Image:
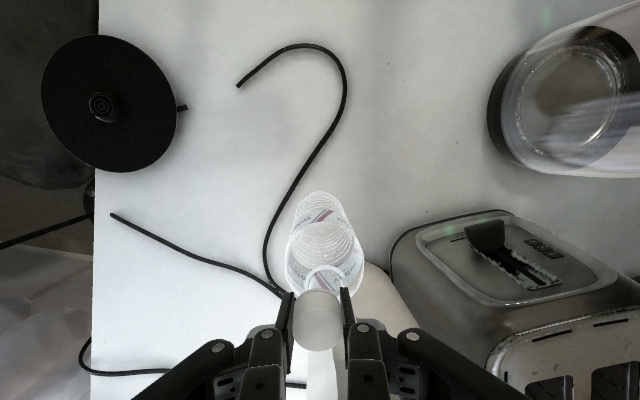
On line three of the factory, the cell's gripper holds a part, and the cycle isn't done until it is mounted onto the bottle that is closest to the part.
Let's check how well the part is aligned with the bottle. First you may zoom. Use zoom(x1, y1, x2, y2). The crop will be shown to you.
zoom(270, 250, 370, 350)
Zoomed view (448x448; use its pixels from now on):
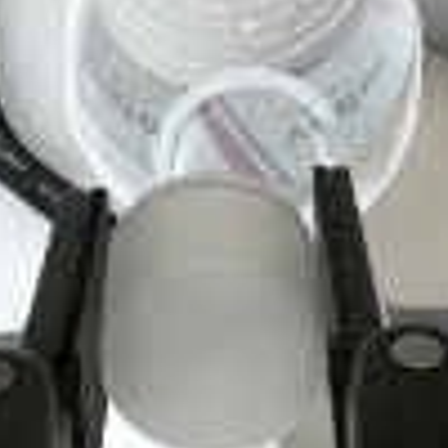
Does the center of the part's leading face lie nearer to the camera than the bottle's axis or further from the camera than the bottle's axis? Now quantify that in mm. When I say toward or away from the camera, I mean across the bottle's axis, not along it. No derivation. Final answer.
2.4 mm further
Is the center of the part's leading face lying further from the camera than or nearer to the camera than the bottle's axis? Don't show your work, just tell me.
further
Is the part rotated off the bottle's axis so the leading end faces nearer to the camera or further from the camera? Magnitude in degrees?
0.5° nearer
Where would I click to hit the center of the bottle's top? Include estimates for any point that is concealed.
x=255, y=228
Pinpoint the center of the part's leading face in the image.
x=211, y=264
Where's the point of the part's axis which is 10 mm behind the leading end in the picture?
x=212, y=317
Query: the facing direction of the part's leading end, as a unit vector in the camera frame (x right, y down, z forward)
[-0.02, -0.23, 0.97]
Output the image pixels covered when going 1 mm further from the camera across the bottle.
6.6
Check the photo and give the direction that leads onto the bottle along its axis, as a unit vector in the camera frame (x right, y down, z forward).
[-0.02, -0.22, 0.97]
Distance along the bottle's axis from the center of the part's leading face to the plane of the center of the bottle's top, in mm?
3.7 mm
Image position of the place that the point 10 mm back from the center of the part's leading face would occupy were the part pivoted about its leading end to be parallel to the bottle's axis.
x=212, y=316
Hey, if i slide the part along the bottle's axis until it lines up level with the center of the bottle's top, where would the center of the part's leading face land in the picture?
x=210, y=246
